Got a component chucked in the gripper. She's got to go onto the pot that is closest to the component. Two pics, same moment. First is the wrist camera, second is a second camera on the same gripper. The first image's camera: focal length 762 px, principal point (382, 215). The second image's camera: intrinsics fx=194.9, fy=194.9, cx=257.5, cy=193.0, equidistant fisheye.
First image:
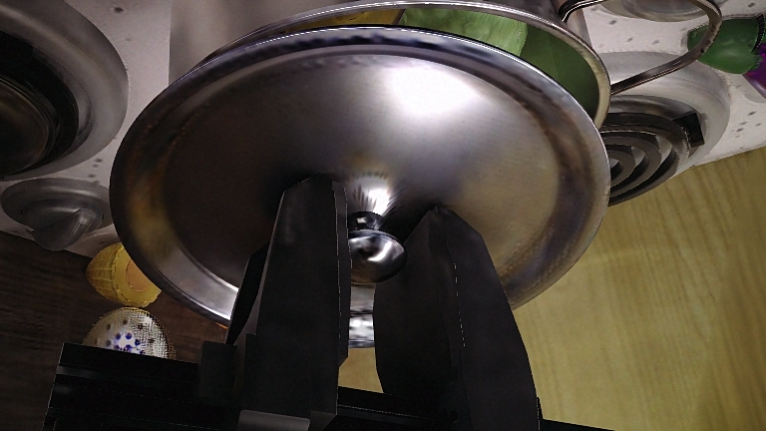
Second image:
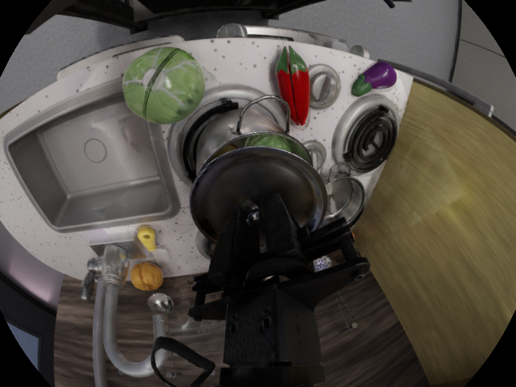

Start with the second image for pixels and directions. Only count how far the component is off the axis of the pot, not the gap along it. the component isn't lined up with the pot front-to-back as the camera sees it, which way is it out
back, away from the camera

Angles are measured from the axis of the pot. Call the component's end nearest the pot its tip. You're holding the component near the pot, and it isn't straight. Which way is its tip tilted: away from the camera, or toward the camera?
away

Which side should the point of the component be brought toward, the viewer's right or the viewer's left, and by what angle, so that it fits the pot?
The viewer's left, 13°

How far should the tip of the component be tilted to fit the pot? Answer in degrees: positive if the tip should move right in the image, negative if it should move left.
-13°

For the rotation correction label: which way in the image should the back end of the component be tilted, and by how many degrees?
Right, 13°

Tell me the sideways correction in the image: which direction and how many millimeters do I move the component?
Right, 5.0 mm
